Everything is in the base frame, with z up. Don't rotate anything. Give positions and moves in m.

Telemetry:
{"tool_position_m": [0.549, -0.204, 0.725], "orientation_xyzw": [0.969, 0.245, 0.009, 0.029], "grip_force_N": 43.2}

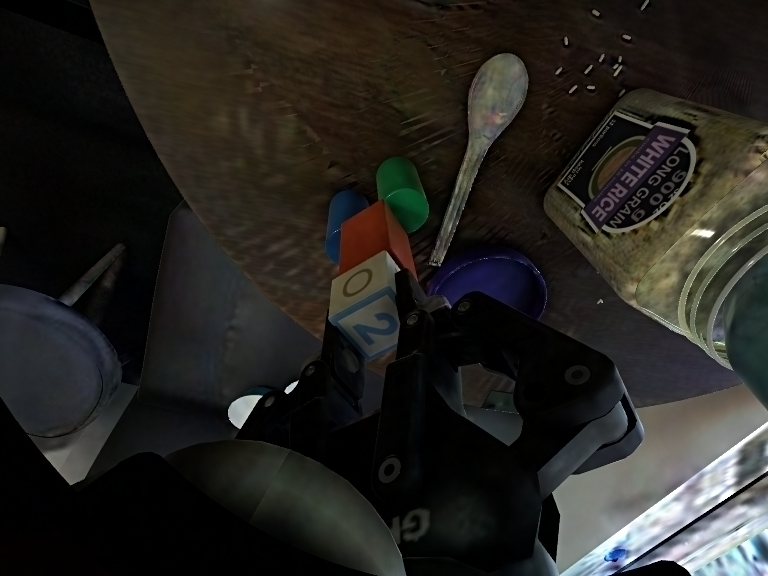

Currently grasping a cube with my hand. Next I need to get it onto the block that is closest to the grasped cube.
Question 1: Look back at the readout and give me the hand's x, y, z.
[0.549, -0.204, 0.725]

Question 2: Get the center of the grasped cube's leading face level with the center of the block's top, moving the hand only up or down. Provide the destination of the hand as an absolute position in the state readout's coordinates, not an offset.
[0.549, -0.204, 0.723]

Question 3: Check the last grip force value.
43.2 N
